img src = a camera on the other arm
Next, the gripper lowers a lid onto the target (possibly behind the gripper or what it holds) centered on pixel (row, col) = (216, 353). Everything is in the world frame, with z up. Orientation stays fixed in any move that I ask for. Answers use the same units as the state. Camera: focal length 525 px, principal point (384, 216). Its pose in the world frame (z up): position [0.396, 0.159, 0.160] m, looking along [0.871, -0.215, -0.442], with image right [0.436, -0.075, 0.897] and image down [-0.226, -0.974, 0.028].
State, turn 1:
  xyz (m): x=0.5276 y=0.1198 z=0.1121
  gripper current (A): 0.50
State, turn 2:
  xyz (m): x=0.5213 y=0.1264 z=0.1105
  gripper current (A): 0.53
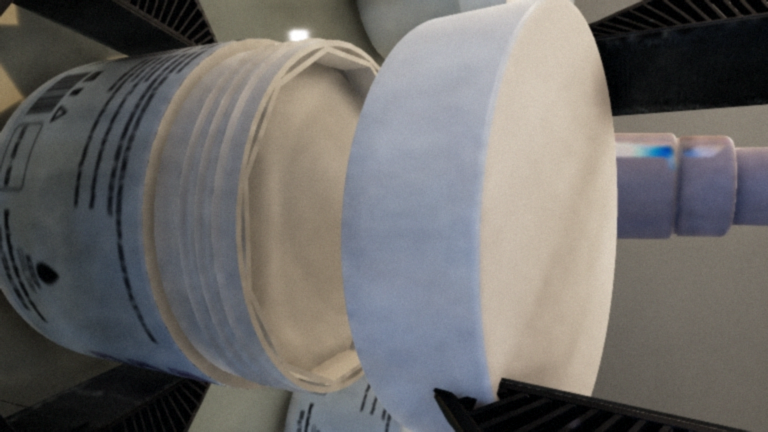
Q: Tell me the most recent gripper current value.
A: 0.53 A

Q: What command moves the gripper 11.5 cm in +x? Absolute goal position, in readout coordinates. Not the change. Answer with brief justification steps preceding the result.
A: Now at x=0.5213 y=0.1264 z=0.1105
Move by x=0.1150 y=0.0000 z=0.0000
x: 0.5213 + 0.1150 = 0.6363
y: 0.1264 + 0.0000 = 0.1264
z: 0.1105 + 0.0000 = 0.1105
Answer: x=0.6363 y=0.1264 z=0.1105

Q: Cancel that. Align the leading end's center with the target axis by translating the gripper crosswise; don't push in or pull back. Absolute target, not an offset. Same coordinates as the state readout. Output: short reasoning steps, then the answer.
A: Now at x=0.5213 y=0.1264 z=0.1105
Move by x=-0.0010 y=0.0018 z=0.0000
x: 0.5213 - 0.0010 = 0.5203
y: 0.1264 + 0.0018 = 0.1282
z: 0.1105 + 0.0000 = 0.1105
Answer: x=0.5203 y=0.1282 z=0.1105
